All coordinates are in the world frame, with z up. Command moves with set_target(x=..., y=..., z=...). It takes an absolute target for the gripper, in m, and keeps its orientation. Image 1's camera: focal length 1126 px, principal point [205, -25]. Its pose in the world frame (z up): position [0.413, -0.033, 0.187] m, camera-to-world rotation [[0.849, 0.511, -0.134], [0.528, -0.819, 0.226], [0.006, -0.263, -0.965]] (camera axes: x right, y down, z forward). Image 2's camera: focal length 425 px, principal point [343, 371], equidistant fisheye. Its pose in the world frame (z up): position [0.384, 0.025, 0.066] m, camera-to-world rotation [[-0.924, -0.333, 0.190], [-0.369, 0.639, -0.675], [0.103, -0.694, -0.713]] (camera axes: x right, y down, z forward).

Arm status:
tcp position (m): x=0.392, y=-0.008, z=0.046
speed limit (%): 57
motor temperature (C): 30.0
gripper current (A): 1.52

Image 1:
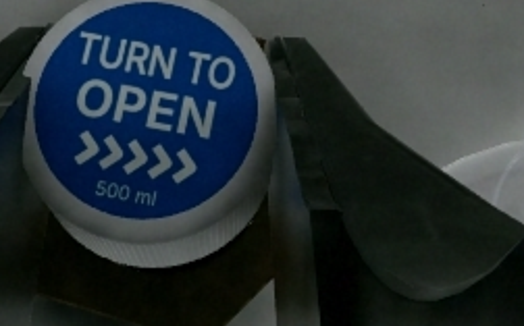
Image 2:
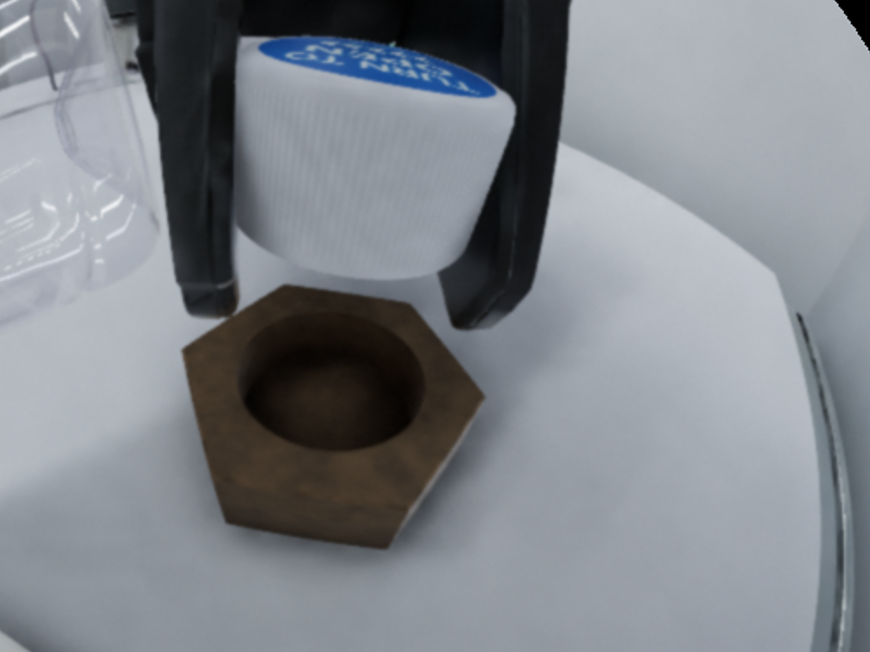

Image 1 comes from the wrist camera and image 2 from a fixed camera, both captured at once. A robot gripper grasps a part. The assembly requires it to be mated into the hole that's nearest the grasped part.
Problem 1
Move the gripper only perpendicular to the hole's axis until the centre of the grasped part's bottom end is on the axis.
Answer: set_target(x=0.392, y=-0.008, z=0.046)

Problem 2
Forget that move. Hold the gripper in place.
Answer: set_target(x=0.392, y=-0.008, z=0.046)
